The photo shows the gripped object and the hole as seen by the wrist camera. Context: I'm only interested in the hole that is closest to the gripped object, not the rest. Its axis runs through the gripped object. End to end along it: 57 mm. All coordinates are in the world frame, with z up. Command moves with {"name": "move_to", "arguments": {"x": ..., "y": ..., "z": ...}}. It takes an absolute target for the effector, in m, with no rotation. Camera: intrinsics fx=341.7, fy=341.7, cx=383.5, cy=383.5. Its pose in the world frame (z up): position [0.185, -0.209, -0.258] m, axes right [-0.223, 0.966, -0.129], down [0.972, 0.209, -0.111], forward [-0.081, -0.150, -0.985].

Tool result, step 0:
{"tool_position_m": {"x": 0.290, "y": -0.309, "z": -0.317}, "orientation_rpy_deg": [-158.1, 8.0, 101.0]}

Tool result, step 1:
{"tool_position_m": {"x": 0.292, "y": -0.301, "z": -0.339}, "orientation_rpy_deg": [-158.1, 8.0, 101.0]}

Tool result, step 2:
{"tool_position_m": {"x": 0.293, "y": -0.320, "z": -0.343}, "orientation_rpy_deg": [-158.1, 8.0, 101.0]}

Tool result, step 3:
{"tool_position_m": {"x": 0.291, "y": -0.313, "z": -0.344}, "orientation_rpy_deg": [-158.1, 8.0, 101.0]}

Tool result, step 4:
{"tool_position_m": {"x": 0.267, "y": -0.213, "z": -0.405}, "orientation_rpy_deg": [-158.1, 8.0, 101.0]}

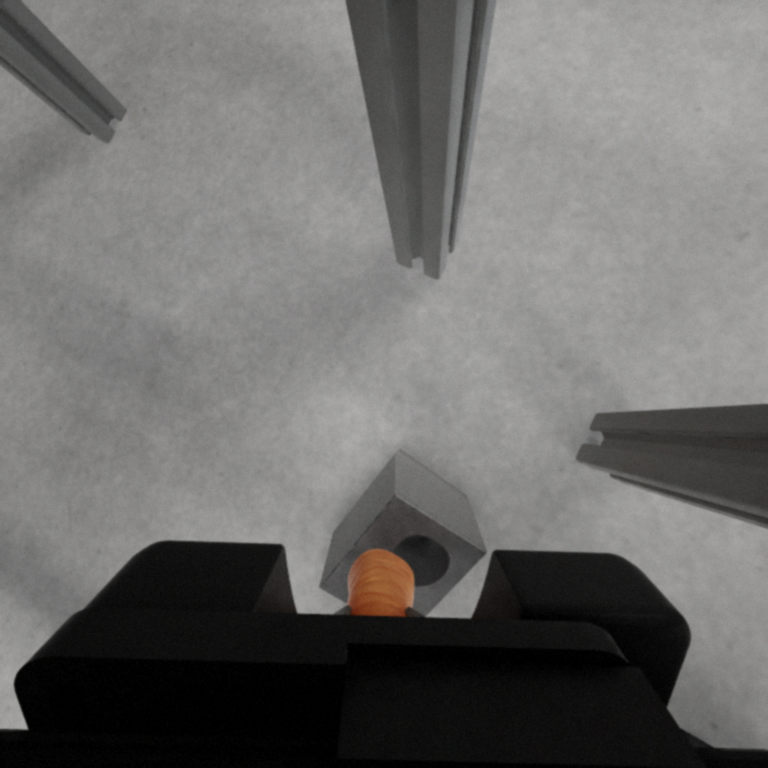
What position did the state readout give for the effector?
{"x": 0.267, "y": -0.213, "z": -0.405}

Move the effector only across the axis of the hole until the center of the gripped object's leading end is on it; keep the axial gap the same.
{"name": "move_to", "arguments": {"x": 0.272, "y": -0.192, "z": -0.411}}

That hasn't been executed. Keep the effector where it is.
{"name": "move_to", "arguments": {"x": 0.267, "y": -0.213, "z": -0.405}}
